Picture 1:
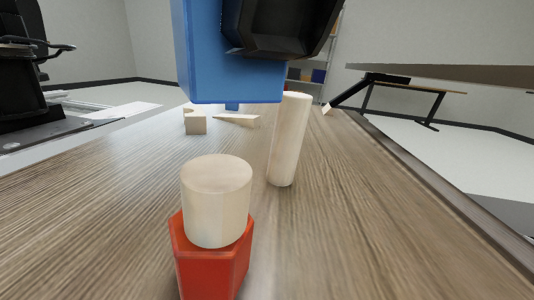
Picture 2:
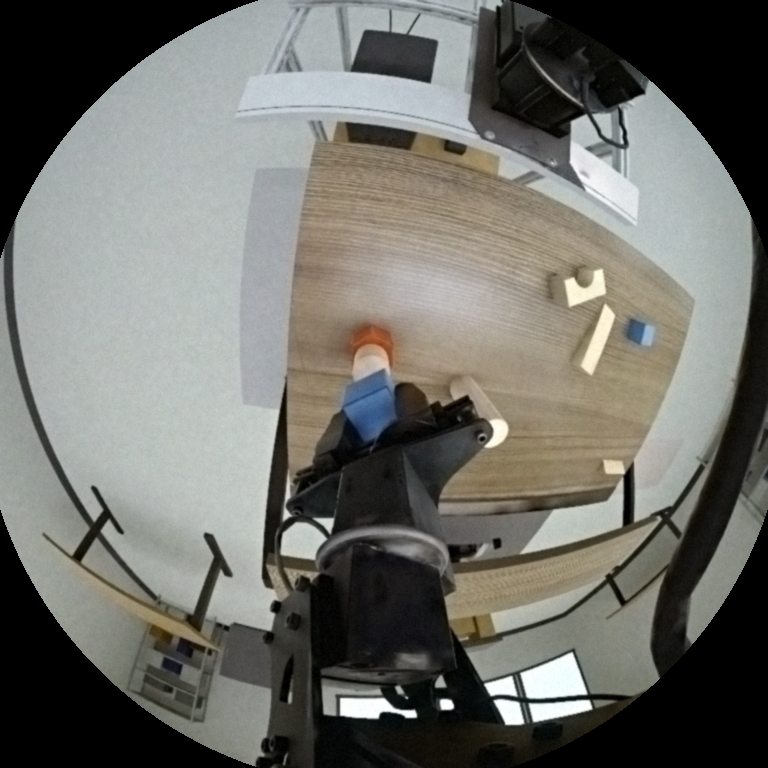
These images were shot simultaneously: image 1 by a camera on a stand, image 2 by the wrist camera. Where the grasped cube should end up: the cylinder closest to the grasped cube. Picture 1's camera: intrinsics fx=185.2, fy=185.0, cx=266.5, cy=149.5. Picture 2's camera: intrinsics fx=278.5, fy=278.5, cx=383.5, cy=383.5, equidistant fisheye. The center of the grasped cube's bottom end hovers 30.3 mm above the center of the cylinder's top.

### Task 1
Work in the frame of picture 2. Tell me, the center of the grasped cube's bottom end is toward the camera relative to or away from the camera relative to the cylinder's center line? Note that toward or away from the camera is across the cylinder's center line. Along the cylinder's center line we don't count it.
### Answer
away
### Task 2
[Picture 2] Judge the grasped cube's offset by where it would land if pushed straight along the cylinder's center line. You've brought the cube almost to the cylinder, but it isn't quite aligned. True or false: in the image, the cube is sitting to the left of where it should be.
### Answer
False
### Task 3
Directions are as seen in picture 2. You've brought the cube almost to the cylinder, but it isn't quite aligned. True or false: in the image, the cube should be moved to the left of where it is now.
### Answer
True
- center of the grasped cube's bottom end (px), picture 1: (226, 94)
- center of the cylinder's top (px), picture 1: (217, 169)
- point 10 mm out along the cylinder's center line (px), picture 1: (217, 147)
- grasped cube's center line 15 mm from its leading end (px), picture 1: (227, 45)
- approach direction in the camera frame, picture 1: [-0.12, 0.89, 0.44]
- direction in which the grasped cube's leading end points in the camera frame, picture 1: [-0.10, 0.89, 0.44]
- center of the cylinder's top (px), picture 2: (371, 373)
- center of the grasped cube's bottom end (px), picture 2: (374, 394)
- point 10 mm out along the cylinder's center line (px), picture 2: (371, 378)
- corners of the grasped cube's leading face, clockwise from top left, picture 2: (344, 386), (384, 367), (403, 401), (364, 419)
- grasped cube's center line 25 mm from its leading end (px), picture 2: (375, 412)
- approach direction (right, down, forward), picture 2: [-0.05, -0.41, 0.91]
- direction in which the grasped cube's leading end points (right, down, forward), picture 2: [-0.05, -0.40, 0.92]
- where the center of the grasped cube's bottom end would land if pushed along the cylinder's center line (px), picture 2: (373, 376)
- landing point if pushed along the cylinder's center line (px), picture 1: (225, 167)
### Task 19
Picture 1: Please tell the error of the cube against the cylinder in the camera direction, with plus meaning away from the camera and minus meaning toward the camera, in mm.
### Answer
+1.2 mm
